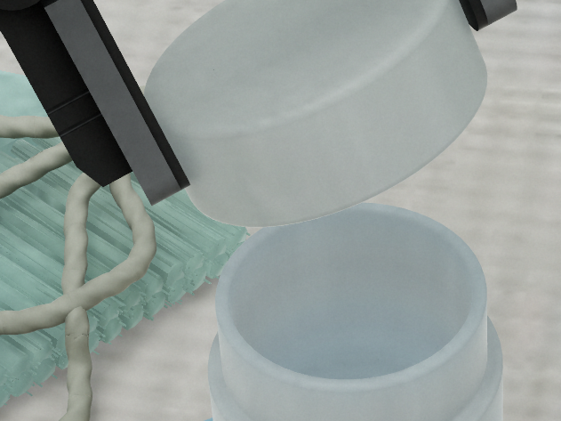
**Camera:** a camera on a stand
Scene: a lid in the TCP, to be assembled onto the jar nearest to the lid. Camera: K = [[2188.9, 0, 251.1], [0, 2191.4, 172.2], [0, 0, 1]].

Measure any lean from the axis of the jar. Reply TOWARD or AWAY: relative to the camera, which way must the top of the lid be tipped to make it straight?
TOWARD
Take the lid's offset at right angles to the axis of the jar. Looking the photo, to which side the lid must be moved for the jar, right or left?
Right
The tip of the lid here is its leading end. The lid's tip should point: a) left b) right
a
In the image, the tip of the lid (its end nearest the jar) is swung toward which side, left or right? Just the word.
right
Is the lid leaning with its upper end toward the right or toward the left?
Its upper end is leaning toward the left.
